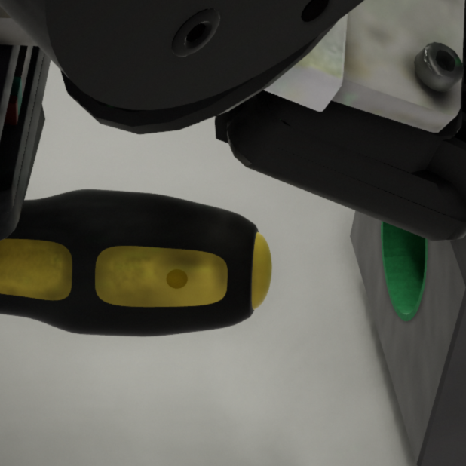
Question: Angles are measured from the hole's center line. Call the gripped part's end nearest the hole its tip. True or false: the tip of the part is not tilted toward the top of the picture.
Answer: True
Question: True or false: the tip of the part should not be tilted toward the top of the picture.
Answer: False
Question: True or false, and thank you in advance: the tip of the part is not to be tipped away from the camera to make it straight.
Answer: False
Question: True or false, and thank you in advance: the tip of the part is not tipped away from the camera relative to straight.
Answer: True
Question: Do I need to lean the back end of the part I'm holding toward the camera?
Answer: Yes.
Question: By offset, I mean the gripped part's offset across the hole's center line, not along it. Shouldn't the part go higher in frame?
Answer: Yes
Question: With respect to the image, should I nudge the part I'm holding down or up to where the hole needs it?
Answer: up
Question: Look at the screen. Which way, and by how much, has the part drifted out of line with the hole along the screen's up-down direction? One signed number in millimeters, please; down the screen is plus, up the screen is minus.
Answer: +4.9 mm
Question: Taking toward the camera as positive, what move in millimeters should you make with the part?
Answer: -7.2 mm
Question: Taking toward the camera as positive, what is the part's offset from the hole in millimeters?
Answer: 7.2 mm
